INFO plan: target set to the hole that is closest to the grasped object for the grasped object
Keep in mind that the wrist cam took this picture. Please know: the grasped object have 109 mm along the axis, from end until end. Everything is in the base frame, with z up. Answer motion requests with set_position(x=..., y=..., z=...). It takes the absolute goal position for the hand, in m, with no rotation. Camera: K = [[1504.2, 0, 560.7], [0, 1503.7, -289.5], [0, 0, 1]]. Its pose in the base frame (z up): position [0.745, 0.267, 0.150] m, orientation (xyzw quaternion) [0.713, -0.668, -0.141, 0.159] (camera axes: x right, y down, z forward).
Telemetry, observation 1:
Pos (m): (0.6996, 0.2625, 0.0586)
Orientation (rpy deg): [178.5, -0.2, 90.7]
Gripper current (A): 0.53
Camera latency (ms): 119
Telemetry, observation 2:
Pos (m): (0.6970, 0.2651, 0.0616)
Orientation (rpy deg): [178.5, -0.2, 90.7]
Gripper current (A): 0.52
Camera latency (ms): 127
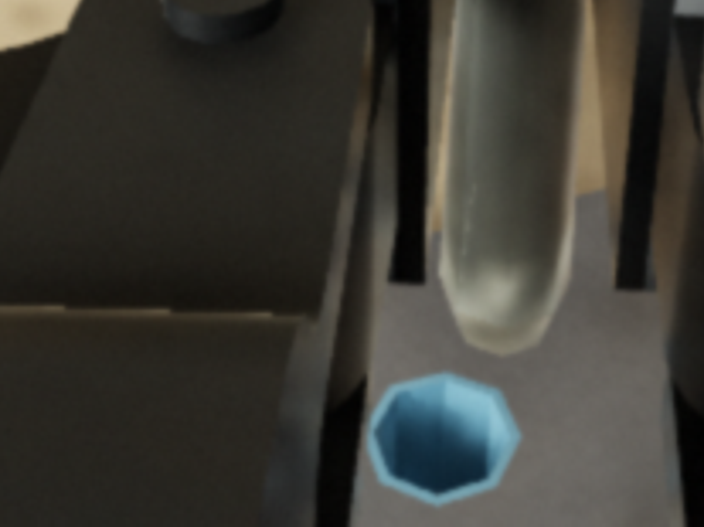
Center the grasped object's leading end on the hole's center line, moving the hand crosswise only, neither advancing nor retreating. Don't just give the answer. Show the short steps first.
Now at (0.6970, 0.2651, 0.0616)
Move by (0.0000, 0.0045, 0.0043)
x: 0.6970 + 0.0000 = 0.6970
y: 0.2651 + 0.0045 = 0.2696
z: 0.0616 + 0.0043 = 0.0659
Answer: set_position(x=0.6970, y=0.2696, z=0.0659)
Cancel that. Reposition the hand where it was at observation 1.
set_position(x=0.6996, y=0.2625, z=0.0586)
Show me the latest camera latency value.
127 ms
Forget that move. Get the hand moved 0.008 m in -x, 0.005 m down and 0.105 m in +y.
set_position(x=0.6890, y=0.3701, z=0.0566)
